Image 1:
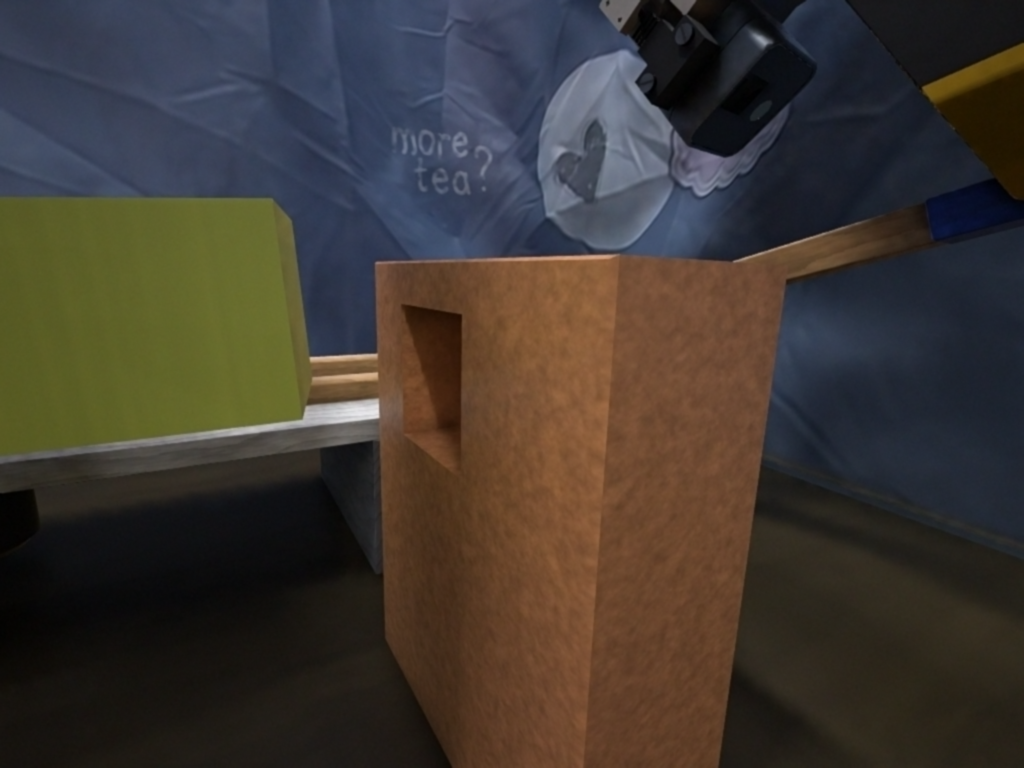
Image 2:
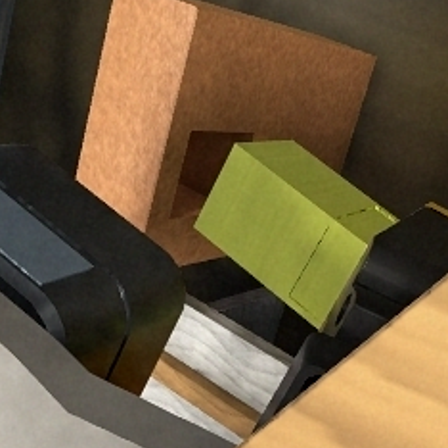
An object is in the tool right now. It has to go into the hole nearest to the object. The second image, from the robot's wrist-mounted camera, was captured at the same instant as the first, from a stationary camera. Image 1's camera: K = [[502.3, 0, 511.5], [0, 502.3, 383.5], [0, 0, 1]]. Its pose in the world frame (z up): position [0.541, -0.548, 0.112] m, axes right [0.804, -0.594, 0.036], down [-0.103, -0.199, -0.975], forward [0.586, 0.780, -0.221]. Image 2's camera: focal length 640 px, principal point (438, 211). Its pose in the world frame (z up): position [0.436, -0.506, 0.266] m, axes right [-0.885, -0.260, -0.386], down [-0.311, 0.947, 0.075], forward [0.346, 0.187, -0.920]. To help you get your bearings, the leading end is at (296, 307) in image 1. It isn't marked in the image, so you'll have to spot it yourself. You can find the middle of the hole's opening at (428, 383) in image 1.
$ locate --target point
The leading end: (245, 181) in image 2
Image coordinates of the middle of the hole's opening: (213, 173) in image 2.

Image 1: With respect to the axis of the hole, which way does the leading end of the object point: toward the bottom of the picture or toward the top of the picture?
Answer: Up
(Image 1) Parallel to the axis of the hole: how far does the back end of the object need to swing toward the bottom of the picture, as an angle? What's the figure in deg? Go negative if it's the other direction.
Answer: -2
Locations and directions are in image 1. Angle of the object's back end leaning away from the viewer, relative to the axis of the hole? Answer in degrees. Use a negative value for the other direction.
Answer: +14
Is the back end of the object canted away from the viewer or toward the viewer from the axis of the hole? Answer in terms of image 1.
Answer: Away
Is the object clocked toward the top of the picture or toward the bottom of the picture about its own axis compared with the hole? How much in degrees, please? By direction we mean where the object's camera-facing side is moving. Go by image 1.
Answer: Up, 1 degree
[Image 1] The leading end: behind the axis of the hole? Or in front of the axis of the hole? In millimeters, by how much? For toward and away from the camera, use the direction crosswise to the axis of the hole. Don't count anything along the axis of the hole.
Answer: In front, 11.0 mm
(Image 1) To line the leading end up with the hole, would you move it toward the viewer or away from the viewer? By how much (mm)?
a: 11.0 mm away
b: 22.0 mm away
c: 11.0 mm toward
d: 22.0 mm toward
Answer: a
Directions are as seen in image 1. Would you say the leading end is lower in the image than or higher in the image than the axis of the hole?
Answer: Higher
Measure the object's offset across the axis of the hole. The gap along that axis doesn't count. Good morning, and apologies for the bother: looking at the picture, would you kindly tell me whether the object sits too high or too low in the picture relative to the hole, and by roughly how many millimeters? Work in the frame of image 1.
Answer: Too high, by 15.1 mm
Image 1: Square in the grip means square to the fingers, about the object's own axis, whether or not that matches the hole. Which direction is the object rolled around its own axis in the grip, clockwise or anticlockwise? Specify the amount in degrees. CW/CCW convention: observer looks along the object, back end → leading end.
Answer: Clockwise, 1 degree
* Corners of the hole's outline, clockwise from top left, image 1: (401, 303), (461, 314), (460, 479), (403, 434)
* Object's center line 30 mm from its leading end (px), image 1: (72, 320)
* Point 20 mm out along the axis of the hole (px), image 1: (329, 392)
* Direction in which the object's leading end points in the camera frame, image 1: [0.95, -0.11, 0.30]
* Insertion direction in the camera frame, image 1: [0.85, -0.09, 0.52]
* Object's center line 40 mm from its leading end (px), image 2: (342, 257)
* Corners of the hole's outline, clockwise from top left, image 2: (191, 130), (254, 132), (232, 210), (169, 219)
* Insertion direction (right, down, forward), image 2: [-0.86, -0.39, 0.33]
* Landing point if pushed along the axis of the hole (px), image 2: (183, 151)
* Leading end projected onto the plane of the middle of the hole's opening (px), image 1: (445, 306)
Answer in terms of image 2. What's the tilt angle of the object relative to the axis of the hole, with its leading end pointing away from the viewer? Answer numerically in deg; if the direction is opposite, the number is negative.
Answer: -8
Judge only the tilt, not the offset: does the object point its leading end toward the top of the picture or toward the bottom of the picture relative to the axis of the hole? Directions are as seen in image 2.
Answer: Up
